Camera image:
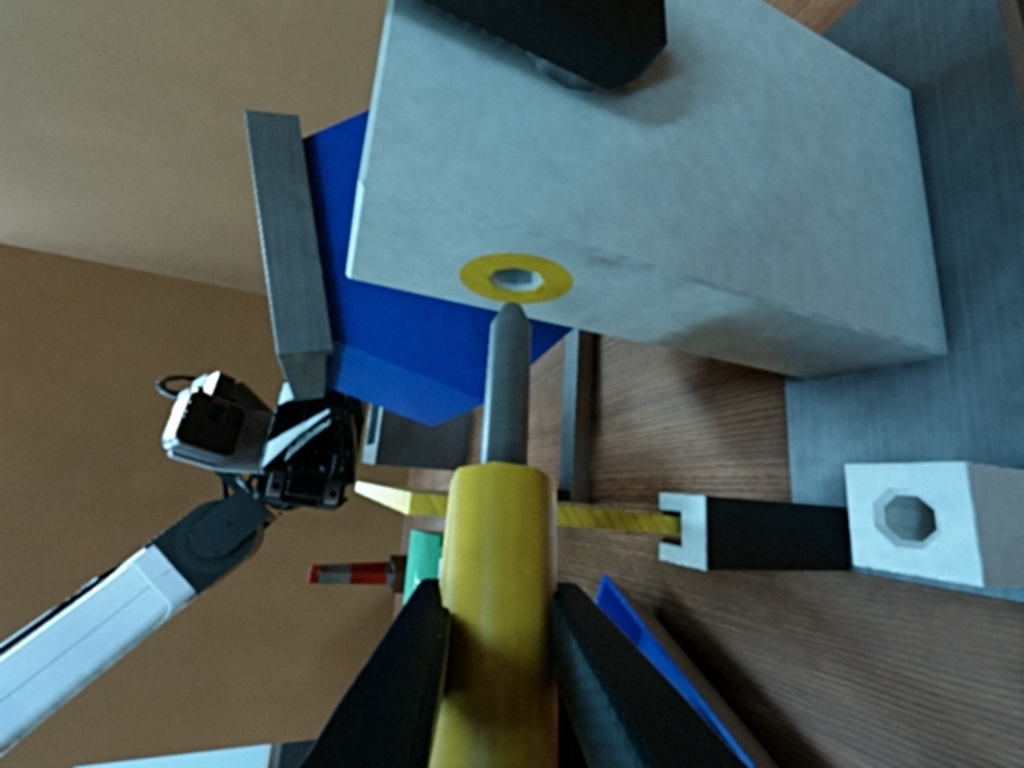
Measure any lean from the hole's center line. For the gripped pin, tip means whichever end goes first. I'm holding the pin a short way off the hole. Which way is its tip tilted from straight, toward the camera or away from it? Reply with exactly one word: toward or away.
away

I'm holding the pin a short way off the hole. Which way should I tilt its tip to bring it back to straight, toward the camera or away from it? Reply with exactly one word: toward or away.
toward

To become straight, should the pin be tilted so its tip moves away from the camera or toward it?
It should be tilted so its tip moves toward the camera.

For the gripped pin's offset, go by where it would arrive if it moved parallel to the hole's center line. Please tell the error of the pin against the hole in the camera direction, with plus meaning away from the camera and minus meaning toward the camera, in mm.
-9.3 mm

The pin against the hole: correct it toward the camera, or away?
away

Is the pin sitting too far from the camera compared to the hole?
No
